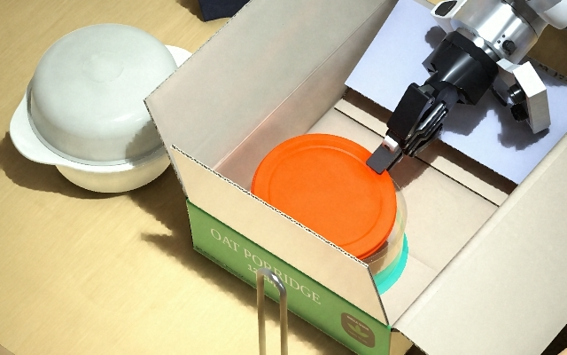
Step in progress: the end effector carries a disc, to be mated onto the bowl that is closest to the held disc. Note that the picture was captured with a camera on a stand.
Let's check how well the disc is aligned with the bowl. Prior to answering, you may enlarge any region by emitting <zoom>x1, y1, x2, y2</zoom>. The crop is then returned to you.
<zoom>190, 20, 510, 340</zoom>
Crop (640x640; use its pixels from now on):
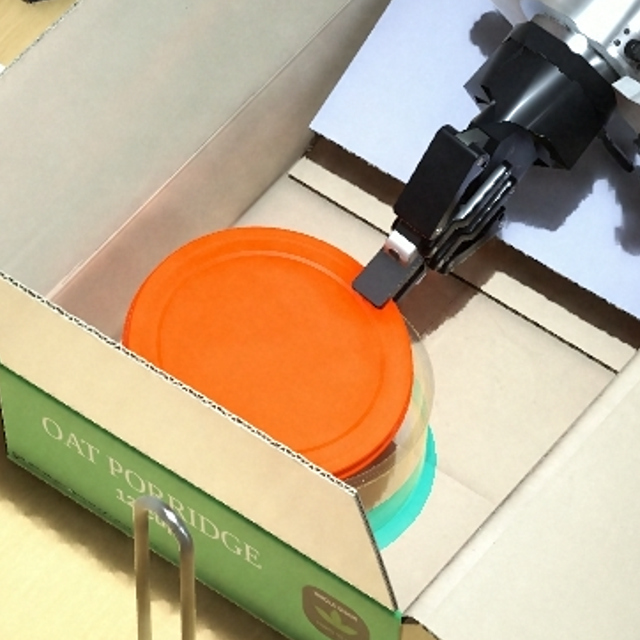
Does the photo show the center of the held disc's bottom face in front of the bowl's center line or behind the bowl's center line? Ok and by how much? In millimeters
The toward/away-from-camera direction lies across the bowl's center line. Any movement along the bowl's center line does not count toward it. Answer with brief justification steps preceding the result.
Leading end at (268, 359), bowl at (298, 381)
Gap along the axis ≈ 28.4 mm
Pushed straight on, it lands at (268, 390)
Its miss has a component of 8.9 px toward the viewer
Scale that way ≈ 1.48 px/mm
Offset = 8.9 / 1.48 = 6.0 mm
Answer: In front, 6.0 mm
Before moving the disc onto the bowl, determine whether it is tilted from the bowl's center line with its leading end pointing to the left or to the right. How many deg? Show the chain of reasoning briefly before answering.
Leading end at (268, 359)
10 mm back along its center line: (271, 350)
If it were straight, that would be at (268, 348)
The difference has a component of 3.3 px to the right
At about 1.86 px/mm, that's 3.3 / 1.86 = 1.8 mm
Its tail end leans asin(1.8 / 10) = 10° that way, so its leading end points to the left
Answer: Left, 10°
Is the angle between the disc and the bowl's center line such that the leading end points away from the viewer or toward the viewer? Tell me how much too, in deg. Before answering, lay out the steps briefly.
Leading end at (268, 359)
10 mm back along its center line: (271, 350)
If it were straight, that would be at (268, 348)
The difference has a component of 1.9 px toward the viewer
At about 1.5 px/mm, that's 1.9 / 1.5 = 1.3 mm
Its tail end leans asin(1.3 / 10) = 7° that way, so its leading end points away from the viewer
Answer: Away, 7°
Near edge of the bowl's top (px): (298, 494)
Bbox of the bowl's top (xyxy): [162, 274, 434, 494]
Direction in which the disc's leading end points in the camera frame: [-0.16, 0.49, 0.86]
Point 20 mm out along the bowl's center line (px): (298, 360)
